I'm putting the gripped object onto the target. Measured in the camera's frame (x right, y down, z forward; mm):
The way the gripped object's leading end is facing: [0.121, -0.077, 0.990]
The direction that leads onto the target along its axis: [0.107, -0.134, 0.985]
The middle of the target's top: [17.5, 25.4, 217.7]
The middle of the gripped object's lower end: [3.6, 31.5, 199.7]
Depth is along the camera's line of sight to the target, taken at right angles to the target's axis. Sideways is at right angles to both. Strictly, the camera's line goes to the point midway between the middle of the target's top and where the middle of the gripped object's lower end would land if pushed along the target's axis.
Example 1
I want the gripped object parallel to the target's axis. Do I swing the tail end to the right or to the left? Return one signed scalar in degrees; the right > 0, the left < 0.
1
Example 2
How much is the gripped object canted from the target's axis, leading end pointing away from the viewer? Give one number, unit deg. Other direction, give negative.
3
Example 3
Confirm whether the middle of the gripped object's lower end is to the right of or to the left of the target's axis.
Left
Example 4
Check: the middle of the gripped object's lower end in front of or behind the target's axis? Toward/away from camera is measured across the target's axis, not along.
Behind
